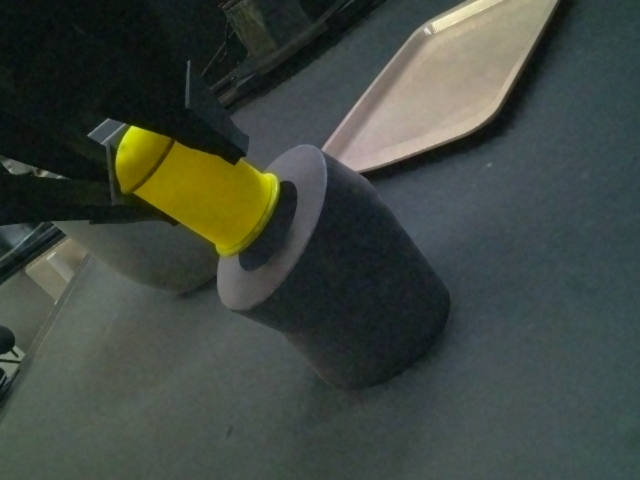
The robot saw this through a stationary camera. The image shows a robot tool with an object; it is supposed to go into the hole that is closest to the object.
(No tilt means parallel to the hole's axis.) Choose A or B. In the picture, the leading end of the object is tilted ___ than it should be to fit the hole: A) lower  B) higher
A
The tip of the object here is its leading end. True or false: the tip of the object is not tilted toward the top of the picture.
True
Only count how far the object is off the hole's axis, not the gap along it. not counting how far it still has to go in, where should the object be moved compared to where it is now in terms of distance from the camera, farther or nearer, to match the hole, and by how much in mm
farther, 3 mm
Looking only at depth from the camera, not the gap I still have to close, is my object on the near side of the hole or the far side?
It's on the near side.
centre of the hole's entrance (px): (266, 225)
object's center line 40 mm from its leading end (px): (153, 151)
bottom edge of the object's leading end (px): (222, 256)
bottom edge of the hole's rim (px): (243, 269)
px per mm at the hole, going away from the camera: 1.1
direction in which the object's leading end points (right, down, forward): [0.72, 0.50, 0.49]
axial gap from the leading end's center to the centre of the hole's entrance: 9 mm
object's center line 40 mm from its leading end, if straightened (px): (146, 162)
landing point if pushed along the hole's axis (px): (269, 226)
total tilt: 6 degrees
